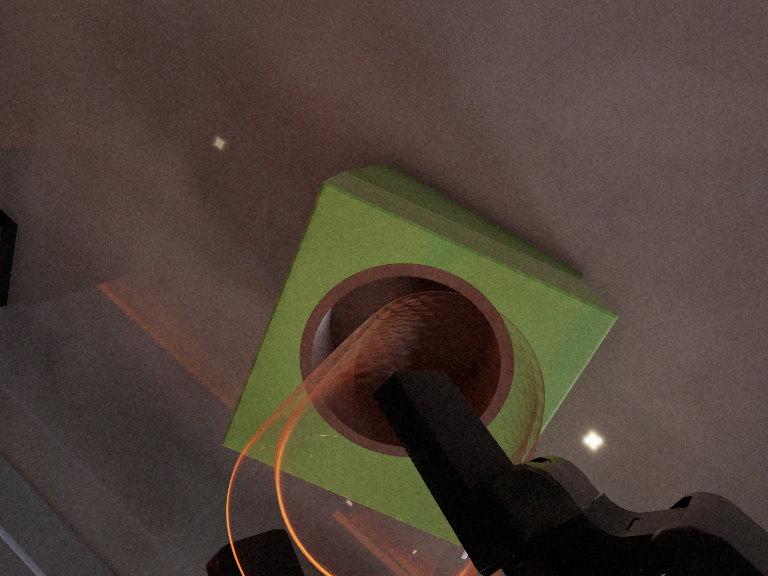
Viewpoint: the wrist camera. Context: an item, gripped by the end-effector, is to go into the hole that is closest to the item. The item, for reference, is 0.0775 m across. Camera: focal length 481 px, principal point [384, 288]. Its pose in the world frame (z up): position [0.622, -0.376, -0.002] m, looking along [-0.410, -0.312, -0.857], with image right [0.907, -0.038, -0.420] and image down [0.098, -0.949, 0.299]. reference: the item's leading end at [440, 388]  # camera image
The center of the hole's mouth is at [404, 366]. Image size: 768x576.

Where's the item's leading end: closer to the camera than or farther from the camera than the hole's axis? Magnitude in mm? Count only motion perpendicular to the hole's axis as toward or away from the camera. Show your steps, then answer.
Leading end at [440, 388], hole at [404, 366]
Gap along the axis ≈ 11.6 mm
Pushed straight in, it lands at [439, 374]
Its miss has a component of 5.7 px farther from the camera
Scale that way ≈ 2.17 px/mm
Offset = 5.7 / 2.17 = 2.6 mm
Answer: 2.6 mm farther
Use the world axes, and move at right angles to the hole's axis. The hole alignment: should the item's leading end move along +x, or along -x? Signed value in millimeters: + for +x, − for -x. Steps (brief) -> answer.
Move right ≈ -14.5 mm, along [0.94, -0.04, -0.34]
Move farther from the camera ≈ -2.6 mm, along [-0.04, -1.00, 0.02]
x: -14.5 × 0.94 + -2.6 × -0.04 = -13.5 mm
Answer: -13.5
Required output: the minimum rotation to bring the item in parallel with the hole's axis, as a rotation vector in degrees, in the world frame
[7, 14, -3]
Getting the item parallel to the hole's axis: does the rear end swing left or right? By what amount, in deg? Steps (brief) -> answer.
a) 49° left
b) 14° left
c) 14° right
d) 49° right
Leading end at [440, 388]
50 mm back along its center line: [403, 450]
If it were straight, that would be at [444, 474]
The difference has a component of 41.5 px left
At about 3.43 px/mm, that's 41.5 / 3.43 = 12.1 mm
Its rear end leans asin(12.1 / 50) = 14° that way, so its leading end points right
Answer: c
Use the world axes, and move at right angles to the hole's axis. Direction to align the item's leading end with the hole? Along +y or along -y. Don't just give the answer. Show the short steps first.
Move right ≈ -14.5 mm, along [0.94, -0.04, -0.34]
Move farther from the camera ≈ -2.6 mm, along [-0.04, -1.00, 0.02]
y: -14.5 × -0.04 + -2.6 × -1.0 = 3.2 mm
Answer: +y
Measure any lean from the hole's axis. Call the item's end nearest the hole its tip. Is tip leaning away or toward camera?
away
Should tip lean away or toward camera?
toward
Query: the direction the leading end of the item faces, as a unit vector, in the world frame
[-0.10, -0.14, -0.98]
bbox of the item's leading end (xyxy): [348, 291, 544, 480]
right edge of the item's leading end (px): [544, 403]
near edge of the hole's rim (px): [406, 276]
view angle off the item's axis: 25°
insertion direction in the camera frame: [0.09, -0.31, 0.95]
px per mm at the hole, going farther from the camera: 2.2
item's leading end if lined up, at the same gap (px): [403, 380]
